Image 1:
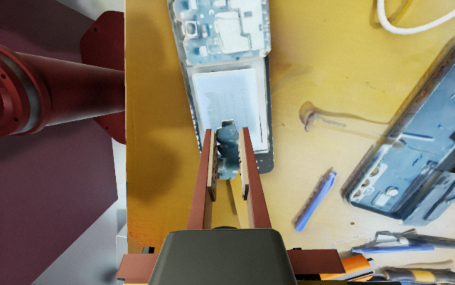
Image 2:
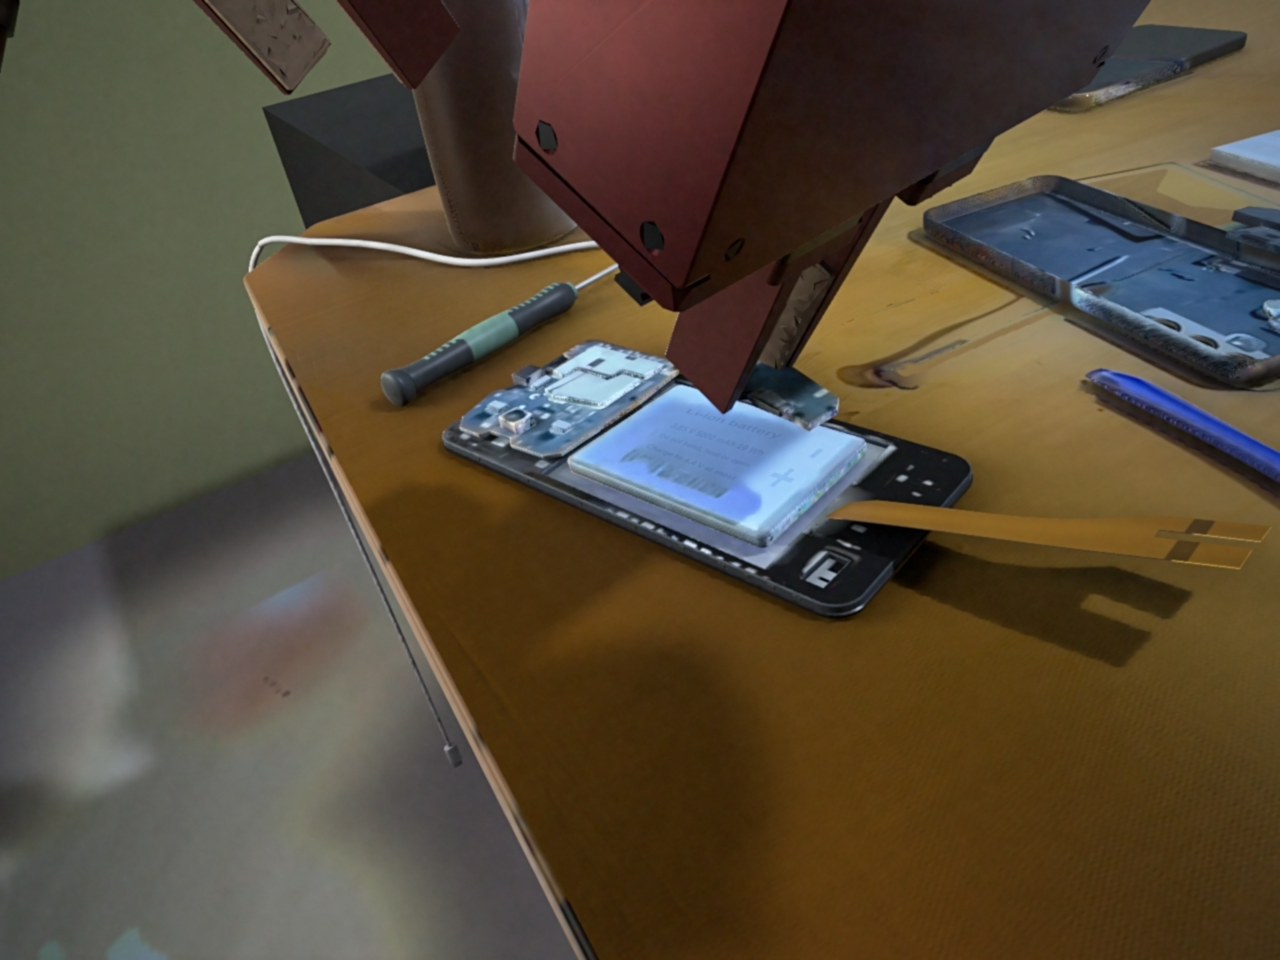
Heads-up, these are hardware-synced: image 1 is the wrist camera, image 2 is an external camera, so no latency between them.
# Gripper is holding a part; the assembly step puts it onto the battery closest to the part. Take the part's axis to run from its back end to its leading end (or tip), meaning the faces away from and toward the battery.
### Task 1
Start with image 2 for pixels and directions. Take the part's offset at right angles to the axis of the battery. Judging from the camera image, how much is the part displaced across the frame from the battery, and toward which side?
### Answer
15.6 mm toward the right

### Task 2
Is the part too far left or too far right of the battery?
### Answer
right

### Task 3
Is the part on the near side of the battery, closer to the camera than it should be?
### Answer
Yes
